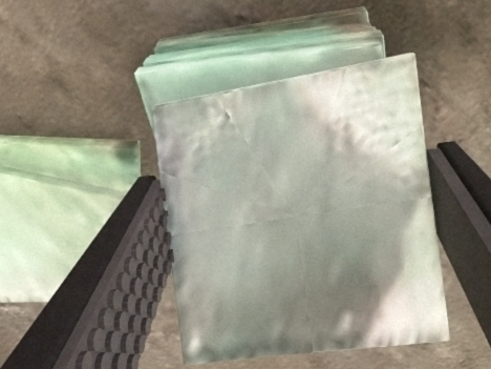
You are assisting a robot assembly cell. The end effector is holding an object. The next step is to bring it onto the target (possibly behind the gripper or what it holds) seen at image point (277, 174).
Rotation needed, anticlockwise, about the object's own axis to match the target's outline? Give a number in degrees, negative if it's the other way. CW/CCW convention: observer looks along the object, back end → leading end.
1
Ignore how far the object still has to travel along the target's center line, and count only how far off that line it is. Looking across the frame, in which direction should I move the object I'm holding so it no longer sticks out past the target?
To the left.
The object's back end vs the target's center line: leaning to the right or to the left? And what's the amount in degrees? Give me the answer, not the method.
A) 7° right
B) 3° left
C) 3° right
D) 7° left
B
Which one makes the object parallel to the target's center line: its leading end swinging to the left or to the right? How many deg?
3° left
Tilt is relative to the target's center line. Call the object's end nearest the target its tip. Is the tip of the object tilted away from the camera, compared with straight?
Yes
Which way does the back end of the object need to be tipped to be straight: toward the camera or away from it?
The back end needs to be tipped away from the camera.
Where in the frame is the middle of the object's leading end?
[296, 207]
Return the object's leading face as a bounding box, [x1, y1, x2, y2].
[152, 55, 448, 356]
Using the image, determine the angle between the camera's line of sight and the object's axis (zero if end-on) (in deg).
19
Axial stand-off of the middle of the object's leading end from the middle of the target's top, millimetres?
13.5 mm
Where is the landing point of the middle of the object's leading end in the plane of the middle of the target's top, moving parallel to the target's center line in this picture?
[294, 173]
